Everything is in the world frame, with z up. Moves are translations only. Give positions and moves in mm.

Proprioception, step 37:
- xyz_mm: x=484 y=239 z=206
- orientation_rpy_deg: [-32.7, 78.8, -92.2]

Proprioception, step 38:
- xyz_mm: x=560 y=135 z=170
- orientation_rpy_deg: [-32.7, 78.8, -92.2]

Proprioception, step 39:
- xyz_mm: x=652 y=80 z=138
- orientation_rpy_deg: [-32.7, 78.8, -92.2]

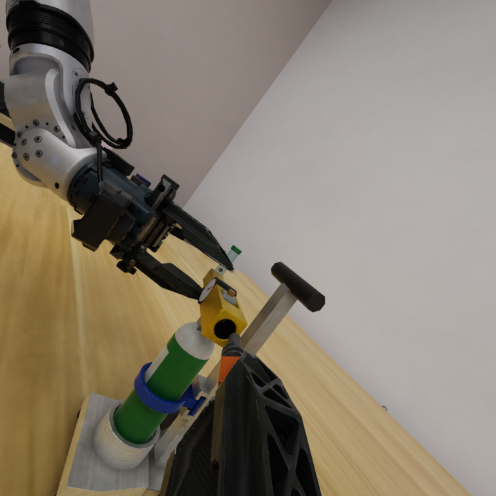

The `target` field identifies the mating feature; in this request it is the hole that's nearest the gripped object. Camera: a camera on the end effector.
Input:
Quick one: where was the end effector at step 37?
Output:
x=484 y=239 z=206
